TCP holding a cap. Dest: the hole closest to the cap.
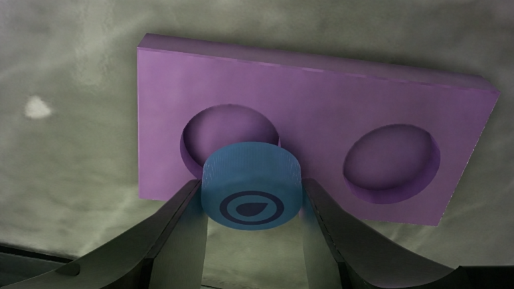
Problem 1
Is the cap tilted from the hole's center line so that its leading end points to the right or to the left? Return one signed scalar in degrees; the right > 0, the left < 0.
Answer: 0
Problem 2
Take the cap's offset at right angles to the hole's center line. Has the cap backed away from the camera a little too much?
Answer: Yes
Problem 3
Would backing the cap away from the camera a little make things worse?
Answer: Yes
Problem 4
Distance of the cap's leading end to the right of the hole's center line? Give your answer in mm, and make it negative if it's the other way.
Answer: 8
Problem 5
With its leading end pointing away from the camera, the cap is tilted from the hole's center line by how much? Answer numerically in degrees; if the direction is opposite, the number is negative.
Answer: -18
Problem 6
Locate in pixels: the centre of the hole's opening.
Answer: (230, 149)
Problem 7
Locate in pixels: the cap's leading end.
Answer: (251, 173)
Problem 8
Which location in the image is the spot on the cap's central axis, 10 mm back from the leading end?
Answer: (251, 198)
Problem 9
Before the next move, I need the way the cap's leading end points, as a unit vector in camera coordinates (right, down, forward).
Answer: [-0.01, -0.76, 0.64]
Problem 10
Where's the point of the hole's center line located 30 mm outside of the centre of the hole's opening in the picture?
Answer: (226, 204)
